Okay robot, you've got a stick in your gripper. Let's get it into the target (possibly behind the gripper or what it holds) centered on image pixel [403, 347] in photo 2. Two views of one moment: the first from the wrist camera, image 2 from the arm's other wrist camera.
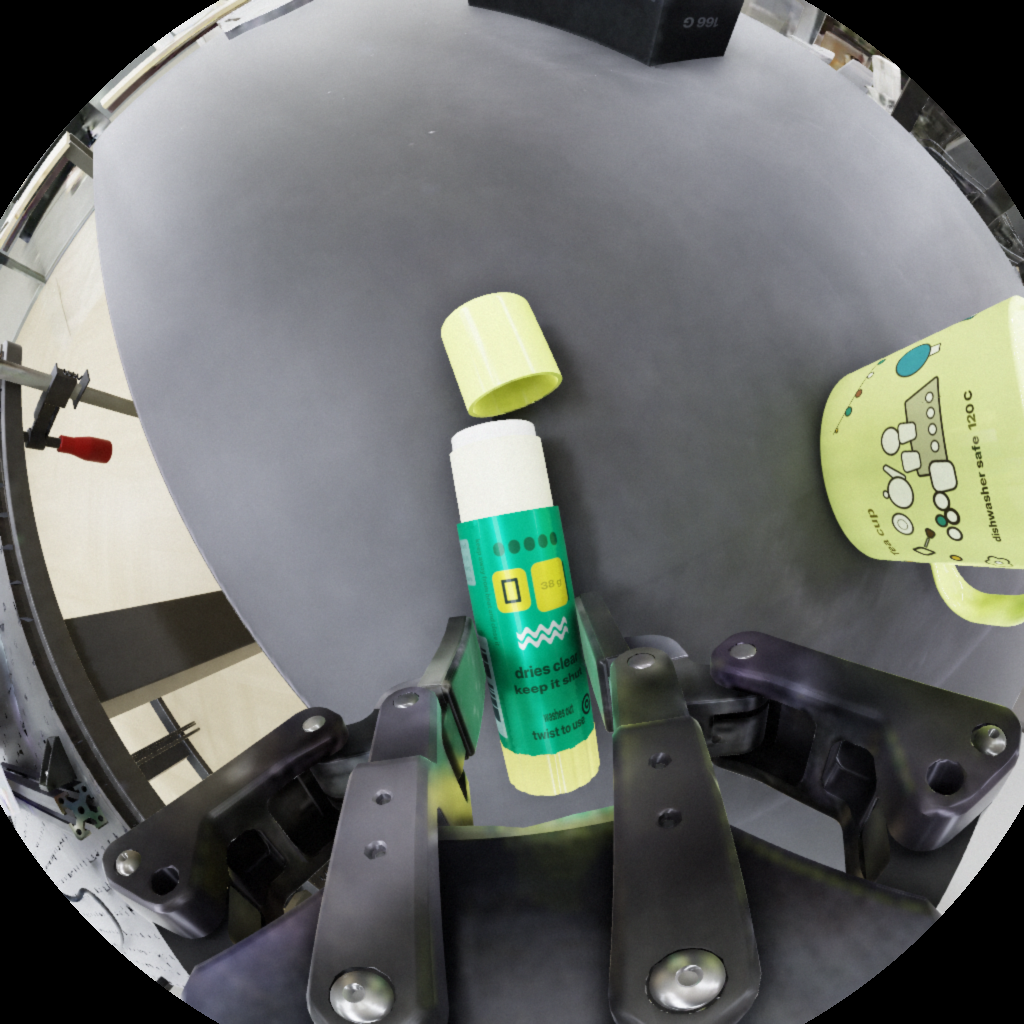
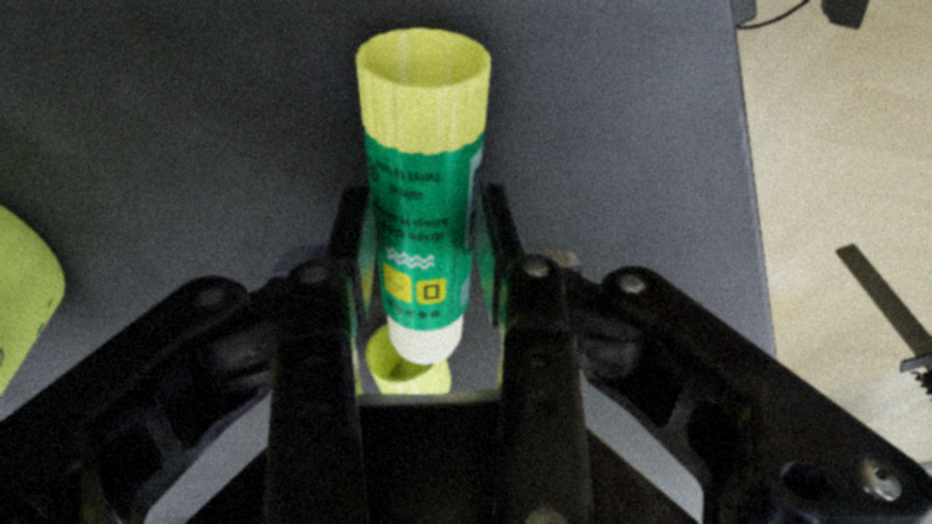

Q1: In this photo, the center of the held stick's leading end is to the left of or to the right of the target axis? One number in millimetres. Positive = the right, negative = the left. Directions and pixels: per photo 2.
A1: 9.4

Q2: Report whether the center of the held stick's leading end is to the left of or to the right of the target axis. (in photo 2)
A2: right
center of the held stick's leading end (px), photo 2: (425, 337)
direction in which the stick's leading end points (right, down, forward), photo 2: [-0.06, 0.68, 0.73]
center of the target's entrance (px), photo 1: (515, 396)
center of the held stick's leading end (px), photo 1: (492, 431)

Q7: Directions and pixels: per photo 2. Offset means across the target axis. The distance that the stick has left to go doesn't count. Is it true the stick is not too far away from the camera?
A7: Yes

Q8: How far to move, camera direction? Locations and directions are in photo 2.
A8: 5.1 mm away from the camera.
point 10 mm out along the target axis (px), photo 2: (397, 333)
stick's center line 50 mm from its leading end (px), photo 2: (425, 244)
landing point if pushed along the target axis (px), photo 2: (429, 349)
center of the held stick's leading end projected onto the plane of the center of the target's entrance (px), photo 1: (482, 405)
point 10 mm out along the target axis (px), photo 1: (527, 425)

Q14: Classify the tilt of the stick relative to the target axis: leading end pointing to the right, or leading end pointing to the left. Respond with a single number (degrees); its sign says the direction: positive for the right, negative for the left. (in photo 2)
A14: -10

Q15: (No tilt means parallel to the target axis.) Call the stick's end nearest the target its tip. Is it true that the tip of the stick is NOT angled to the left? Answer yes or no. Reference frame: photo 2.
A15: no
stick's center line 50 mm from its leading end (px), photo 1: (522, 599)
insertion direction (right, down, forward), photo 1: [-0.35, -0.94, 0.04]

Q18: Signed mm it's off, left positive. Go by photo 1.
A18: 10.4 mm

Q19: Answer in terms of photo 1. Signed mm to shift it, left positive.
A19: -10.4 mm
